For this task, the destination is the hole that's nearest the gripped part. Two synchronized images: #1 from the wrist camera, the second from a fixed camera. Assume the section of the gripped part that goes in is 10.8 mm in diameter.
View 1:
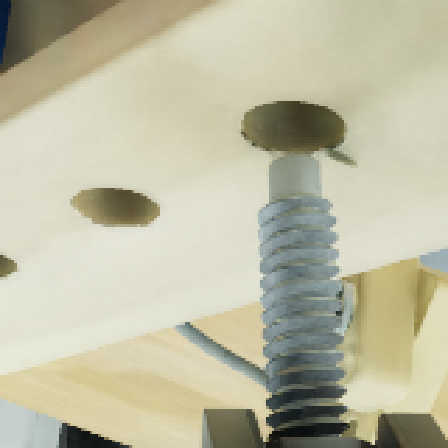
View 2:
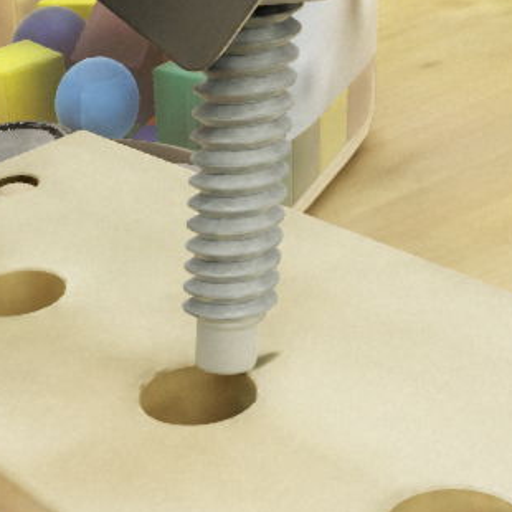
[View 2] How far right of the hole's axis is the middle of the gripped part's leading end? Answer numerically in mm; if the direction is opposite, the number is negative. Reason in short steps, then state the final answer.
Leading end at (225, 364), hole at (197, 392)
Gap along the axis ≈ 3.4 mm
Pushed straight in, it lands at (225, 389)
Its miss has a component of 28.5 px right
Scale that way ≈ 8.29 px/mm
Offset = 28.5 / 8.29 = 3.4 mm
Answer: 3.4
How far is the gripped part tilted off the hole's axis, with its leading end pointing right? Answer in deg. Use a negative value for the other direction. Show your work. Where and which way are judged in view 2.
Leading end at (225, 364)
30 mm back along its center line: (243, 102)
If it were straight, that would be at (216, 115)
The difference has a component of 28.5 px right
At about 9.49 px/mm, that's 28.5 / 9.49 = 3.0 mm
Its tail end leans asin(3.0 / 30) = 6° that way, so its leading end points left
Answer: -6
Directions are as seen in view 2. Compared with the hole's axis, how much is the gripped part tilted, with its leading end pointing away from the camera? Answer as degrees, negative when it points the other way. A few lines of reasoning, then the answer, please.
If it were straight, the gripped part would be seen about 61° from end-on
It's seen about 68° from end-on
Its tail end leans 68 - 61 = 7° away from the camera, so its leading end points toward the camera
Answer: -7
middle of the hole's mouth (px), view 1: (293, 129)
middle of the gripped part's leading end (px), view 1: (293, 163)
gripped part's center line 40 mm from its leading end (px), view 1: (308, 442)
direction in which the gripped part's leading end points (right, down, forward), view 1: [-0.01, -0.97, 0.22]
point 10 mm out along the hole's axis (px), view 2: (193, 318)
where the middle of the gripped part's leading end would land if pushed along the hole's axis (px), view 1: (295, 141)
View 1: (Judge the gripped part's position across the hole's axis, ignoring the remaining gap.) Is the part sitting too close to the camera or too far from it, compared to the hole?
Too far
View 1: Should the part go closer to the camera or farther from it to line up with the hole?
Closer
